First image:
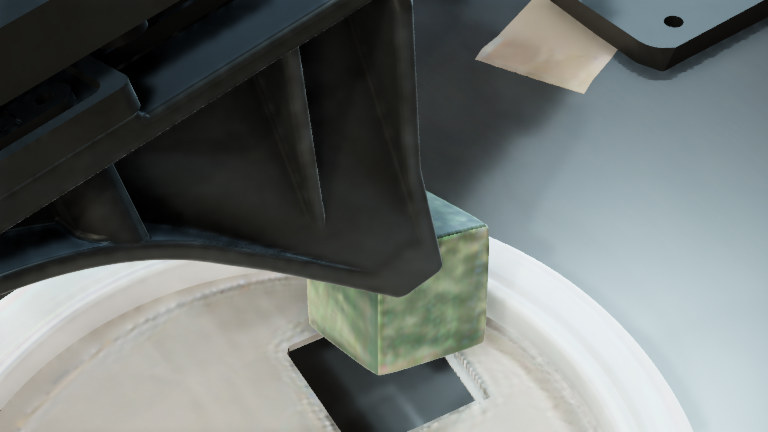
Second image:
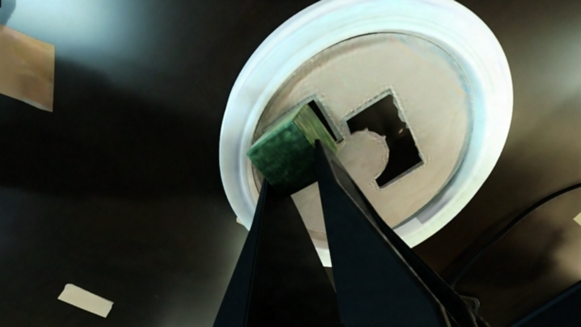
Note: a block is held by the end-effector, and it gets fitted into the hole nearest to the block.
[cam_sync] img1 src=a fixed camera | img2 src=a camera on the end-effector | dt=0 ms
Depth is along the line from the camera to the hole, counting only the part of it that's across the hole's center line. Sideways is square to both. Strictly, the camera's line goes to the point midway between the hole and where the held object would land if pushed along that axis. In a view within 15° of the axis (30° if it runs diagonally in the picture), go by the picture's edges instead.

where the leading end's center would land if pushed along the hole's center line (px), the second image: (298, 133)
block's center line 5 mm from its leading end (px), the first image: (395, 315)

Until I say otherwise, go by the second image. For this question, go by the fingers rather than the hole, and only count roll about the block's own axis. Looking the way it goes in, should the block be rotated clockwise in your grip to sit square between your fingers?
No

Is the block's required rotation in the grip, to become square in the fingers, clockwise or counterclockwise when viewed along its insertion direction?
Counterclockwise

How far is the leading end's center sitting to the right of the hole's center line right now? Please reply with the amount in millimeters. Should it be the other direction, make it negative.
-1.9

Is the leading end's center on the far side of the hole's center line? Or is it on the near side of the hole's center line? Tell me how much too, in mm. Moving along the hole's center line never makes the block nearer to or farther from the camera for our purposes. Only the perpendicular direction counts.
near side, 3.1 mm

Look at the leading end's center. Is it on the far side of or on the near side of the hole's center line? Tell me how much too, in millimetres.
near side, 3.1 mm
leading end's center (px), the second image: (301, 139)
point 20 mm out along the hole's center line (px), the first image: (384, 313)
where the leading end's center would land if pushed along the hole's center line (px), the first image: (396, 361)
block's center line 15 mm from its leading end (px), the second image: (294, 150)
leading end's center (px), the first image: (395, 335)

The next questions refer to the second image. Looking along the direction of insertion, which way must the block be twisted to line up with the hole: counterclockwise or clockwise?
clockwise

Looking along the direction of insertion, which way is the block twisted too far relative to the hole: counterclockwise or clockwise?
counterclockwise
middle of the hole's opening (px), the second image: (303, 136)
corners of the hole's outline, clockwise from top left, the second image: (260, 132), (314, 92), (344, 139), (294, 173)
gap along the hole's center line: 9.2 mm
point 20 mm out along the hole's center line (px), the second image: (310, 150)

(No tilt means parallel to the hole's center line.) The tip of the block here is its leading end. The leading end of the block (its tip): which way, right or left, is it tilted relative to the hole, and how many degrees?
Right, 20°
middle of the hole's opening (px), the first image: (386, 371)

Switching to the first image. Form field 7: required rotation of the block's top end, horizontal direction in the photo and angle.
Left, 2°

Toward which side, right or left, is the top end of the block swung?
right
